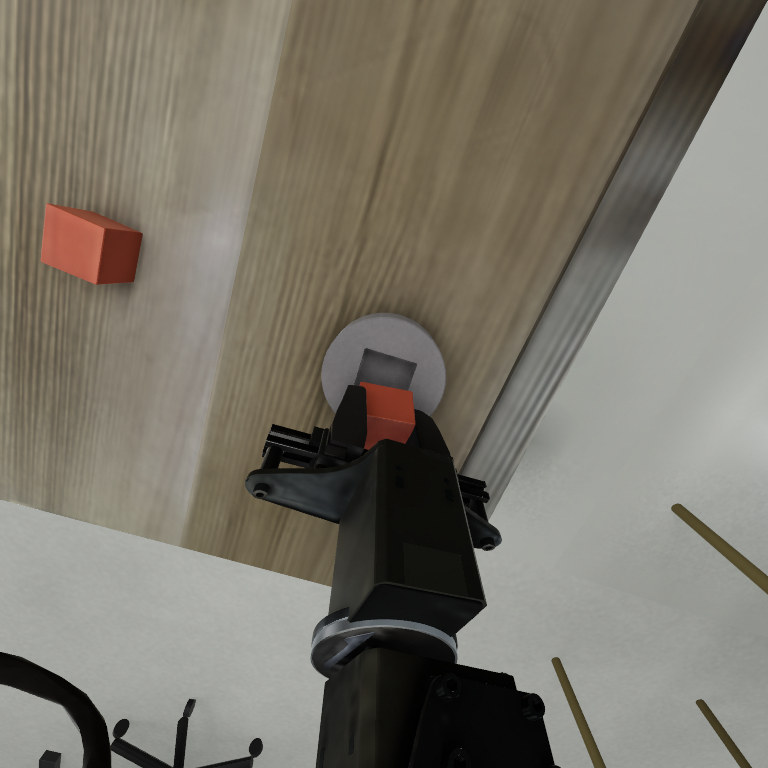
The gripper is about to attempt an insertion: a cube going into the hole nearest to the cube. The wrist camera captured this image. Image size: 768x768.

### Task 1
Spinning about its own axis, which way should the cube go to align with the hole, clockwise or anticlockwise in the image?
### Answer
It should go clockwise.
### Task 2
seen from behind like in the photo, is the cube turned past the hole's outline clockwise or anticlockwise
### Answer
anticlockwise
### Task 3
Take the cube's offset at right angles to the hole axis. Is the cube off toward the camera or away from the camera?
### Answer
away from the camera
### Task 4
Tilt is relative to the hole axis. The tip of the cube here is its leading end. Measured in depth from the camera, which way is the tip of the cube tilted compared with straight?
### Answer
Toward the camera
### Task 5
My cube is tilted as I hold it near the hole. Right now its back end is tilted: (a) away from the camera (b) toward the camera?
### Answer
a
